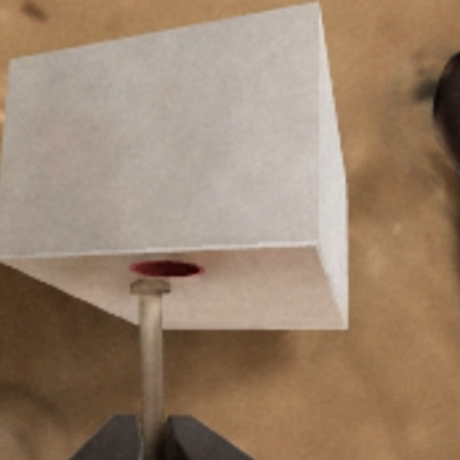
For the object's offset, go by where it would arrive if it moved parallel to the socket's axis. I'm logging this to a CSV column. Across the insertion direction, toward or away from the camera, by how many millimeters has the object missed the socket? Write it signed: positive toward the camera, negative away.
5.5
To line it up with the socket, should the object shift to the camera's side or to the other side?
the other side
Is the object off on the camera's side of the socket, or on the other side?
the camera's side
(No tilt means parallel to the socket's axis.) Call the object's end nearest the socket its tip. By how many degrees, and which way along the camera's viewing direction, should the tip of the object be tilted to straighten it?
11° away from the camera
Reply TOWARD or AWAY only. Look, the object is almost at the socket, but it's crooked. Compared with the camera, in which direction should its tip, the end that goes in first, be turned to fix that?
AWAY
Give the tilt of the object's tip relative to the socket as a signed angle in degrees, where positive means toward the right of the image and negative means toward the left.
-3°
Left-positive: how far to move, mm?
-2.6 mm
